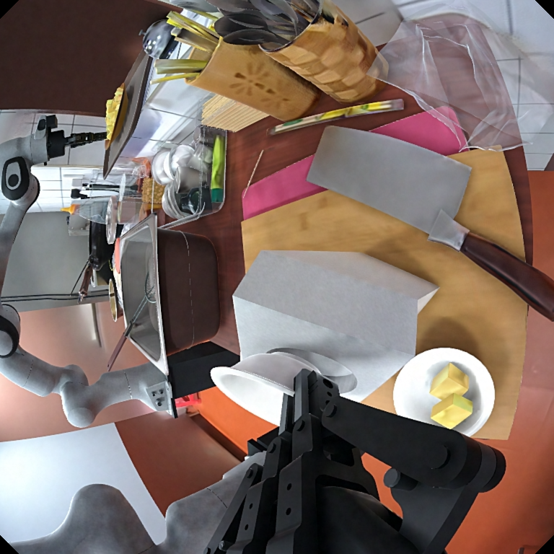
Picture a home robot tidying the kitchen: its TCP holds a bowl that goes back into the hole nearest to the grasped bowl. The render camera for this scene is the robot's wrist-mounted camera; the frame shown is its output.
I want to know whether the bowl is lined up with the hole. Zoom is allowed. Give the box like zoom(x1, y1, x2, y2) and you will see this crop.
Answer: zoom(180, 200, 420, 440)
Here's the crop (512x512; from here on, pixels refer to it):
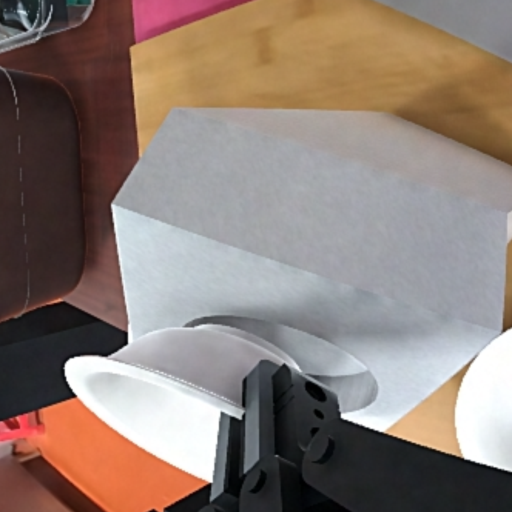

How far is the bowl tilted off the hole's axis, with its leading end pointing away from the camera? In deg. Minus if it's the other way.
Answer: +1

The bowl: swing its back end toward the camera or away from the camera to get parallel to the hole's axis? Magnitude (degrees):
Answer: Away, 1°
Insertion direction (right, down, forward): [0.36, -0.69, 0.63]
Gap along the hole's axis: 3 mm
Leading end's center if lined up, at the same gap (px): (273, 379)

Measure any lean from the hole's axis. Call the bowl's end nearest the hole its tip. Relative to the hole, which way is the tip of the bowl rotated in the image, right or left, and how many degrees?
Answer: Right, 4 degrees

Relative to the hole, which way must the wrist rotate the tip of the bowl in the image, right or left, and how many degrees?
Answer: Left, 4 degrees
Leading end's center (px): (244, 359)
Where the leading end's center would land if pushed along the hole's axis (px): (247, 351)

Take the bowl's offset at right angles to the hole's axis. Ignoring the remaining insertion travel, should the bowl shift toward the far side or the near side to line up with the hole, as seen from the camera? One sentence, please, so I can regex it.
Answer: It should shift toward the far side.
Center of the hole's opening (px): (275, 371)
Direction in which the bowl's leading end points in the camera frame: [0.42, -0.65, 0.63]
